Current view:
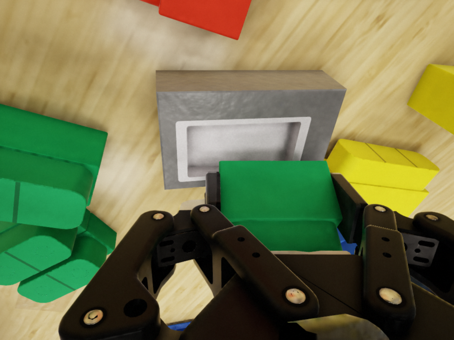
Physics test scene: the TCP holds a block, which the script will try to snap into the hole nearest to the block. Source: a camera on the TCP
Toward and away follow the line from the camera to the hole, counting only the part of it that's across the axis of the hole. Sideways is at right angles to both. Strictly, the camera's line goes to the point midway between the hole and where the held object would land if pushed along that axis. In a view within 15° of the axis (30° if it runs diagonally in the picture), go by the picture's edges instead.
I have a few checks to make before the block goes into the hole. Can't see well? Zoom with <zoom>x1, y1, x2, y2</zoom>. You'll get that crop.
<zoom>140, 60, 380, 300</zoom>
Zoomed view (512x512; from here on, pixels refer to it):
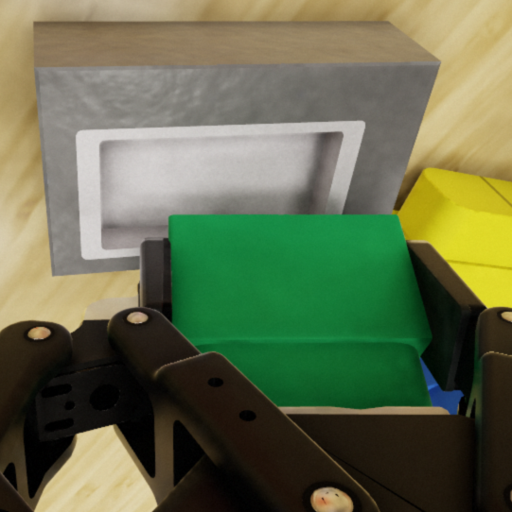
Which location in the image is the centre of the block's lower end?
(276, 247)
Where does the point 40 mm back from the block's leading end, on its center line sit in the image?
(294, 376)
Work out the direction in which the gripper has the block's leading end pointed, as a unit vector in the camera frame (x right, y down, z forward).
[-0.02, -0.80, 0.60]
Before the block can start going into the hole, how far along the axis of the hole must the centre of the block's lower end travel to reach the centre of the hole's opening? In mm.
11 mm
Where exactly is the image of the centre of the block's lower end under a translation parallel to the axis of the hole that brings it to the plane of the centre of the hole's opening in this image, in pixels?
(265, 225)
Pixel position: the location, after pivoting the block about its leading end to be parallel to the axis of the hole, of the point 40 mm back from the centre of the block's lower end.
(327, 351)
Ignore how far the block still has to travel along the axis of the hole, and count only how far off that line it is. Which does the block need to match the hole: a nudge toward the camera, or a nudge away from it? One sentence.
It needs a nudge toward the camera.
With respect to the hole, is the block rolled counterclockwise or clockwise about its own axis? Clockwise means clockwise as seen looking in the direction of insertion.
Counterclockwise
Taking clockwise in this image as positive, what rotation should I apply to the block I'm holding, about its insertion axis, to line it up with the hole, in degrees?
+4°
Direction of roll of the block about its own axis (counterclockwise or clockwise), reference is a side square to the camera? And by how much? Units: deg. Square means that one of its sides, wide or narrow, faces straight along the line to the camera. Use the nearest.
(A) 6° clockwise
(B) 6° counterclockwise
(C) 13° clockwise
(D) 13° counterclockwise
C
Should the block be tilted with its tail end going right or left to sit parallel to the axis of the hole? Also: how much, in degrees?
Right, 15°
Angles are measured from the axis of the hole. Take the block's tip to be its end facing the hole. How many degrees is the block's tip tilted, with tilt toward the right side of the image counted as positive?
15°
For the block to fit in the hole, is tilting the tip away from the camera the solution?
Yes
